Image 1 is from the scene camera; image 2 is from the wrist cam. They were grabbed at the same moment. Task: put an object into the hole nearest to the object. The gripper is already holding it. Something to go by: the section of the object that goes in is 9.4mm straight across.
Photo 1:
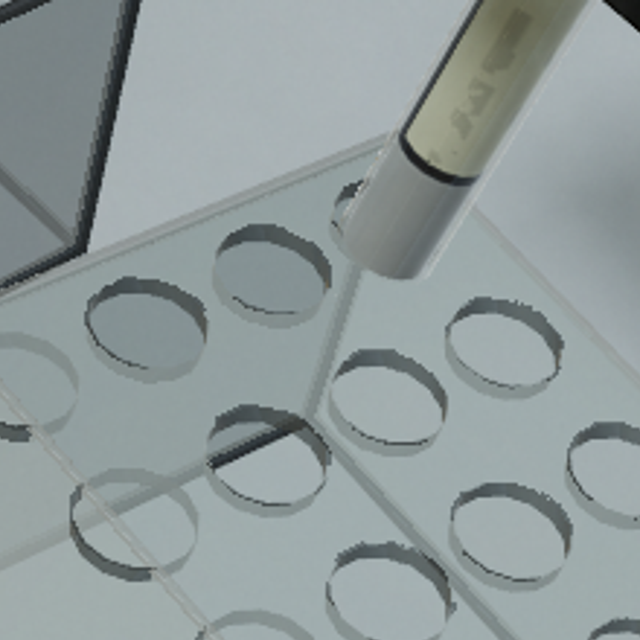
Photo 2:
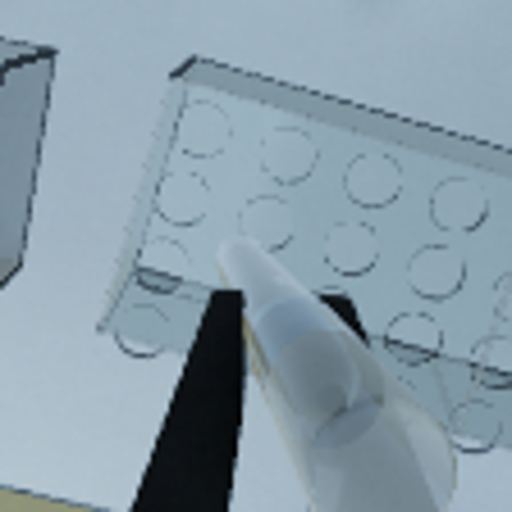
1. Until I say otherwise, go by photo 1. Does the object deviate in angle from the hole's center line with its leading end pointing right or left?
Left
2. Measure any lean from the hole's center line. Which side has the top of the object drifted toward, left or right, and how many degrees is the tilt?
Right, 11.0°
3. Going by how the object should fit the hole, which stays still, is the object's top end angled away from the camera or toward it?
The top end is angled 7.2 degrees away from the camera.
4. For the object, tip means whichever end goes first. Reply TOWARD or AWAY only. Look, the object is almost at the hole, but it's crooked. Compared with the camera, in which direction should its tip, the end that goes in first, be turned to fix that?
AWAY
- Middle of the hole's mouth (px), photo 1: x=389, y=397
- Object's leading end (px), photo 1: x=384, y=248
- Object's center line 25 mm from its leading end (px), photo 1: x=508, y=41
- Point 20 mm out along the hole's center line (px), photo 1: x=438, y=251
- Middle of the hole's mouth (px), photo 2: x=266, y=224
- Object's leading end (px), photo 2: x=240, y=259
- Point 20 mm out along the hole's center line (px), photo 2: x=262, y=249
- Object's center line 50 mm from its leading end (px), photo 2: x=263, y=294
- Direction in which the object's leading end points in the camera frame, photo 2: [-0.10, 0.05, 0.99]
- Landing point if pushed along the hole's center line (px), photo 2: x=246, y=234
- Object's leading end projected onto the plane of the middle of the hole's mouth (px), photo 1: x=341, y=385
